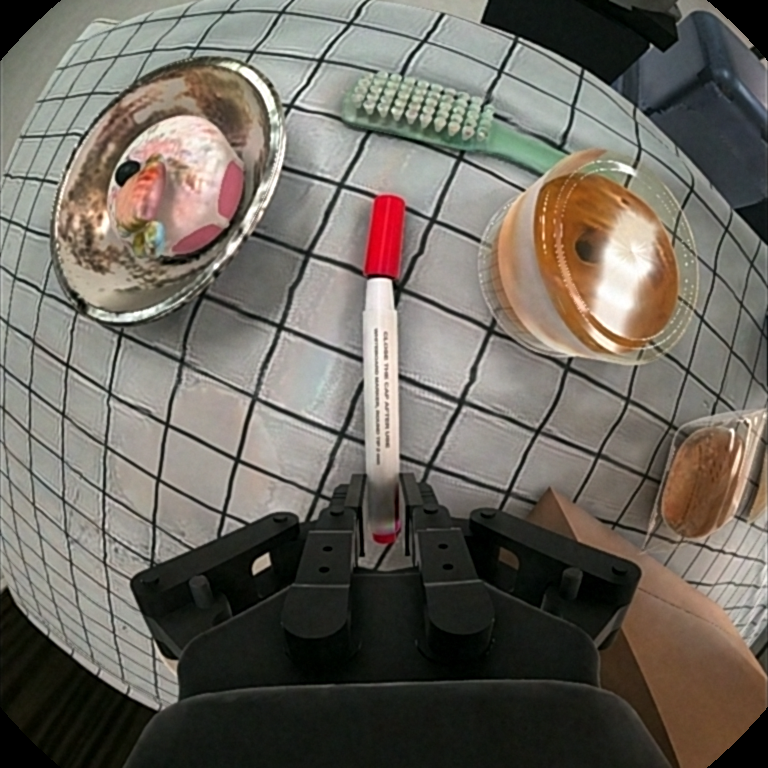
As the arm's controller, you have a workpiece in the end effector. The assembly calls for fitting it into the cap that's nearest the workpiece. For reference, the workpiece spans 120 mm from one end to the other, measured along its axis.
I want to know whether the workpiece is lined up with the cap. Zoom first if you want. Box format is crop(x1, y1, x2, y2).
crop(310, 260, 460, 410)
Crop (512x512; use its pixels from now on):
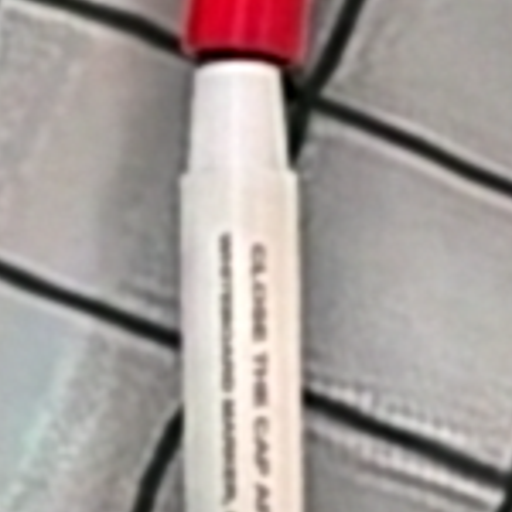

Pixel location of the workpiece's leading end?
(236, 70)

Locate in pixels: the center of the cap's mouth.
(242, 57)

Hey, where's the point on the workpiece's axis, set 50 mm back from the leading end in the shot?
(243, 457)

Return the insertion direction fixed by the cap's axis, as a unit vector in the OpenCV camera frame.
[0.11, -0.98, -0.16]

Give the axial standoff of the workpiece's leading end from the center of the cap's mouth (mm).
2.1 mm

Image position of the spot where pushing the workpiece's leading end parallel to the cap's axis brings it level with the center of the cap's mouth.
(238, 55)

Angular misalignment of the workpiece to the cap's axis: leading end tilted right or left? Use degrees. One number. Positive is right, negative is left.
-7

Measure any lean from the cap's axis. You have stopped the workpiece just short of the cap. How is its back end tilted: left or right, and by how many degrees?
Right, 7°

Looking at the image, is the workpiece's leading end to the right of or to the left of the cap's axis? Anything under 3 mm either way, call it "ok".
ok

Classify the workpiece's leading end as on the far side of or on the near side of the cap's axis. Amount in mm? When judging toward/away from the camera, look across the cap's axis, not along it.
Hard to tell from this view: probably between 8.0 mm to the near side and 5.0 mm to the far side. A closer look or another angle would help.

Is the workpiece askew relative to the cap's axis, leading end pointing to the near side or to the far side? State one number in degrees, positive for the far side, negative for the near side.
7

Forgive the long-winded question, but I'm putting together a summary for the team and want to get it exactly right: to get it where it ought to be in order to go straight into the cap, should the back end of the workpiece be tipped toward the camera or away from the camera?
Away
